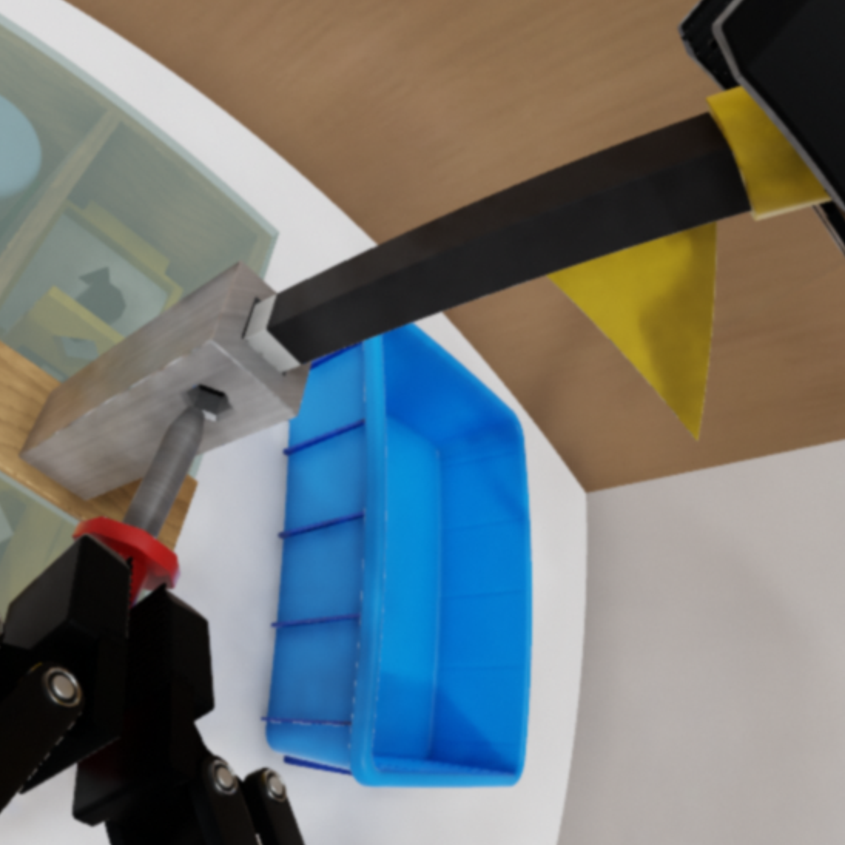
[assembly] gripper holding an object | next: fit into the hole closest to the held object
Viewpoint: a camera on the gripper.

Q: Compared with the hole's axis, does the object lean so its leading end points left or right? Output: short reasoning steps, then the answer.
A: Leading end at (196, 411)
20 mm back along its center line: (149, 508)
If it were straight, that would be at (158, 510)
The difference has a component of 9.4 px left
At about 6.48 px/mm, that's 9.4 / 6.48 = 1.5 mm
Its back end leans asin(1.5 / 20) = 4° that way, so its leading end points right
=> Right

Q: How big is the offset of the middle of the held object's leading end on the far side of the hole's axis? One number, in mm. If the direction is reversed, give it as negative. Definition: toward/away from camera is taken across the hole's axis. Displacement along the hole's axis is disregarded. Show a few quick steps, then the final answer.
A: Leading end at (196, 411), hole at (207, 402)
Gap along the axis ≈ 1.9 mm
Pushed straight in, it lands at (199, 402)
Its miss has a component of 3.1 px away from the camera
Scale that way ≈ 3.48 px/mm
Offset = 3.1 / 3.48 = 0.9 mm
=> 0.9

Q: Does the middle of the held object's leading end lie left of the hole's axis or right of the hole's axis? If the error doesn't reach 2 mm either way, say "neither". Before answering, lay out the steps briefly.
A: Leading end at (196, 411), hole at (207, 402)
Gap along the axis ≈ 1.9 mm
Pushed straight in, it lands at (199, 402)
Its miss has a component of 7.9 px left
Scale that way ≈ 5.95 px/mm
Offset = 7.9 / 5.95 = 1.3 mm
=> neither

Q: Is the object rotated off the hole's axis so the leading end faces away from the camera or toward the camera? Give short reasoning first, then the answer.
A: If it were straight, the object would be seen about 55° from end-on
It's seen about 57° from end-on
Its back end leans 57 - 55 = 2° away from the camera, so its leading end points toward the camera
=> Toward
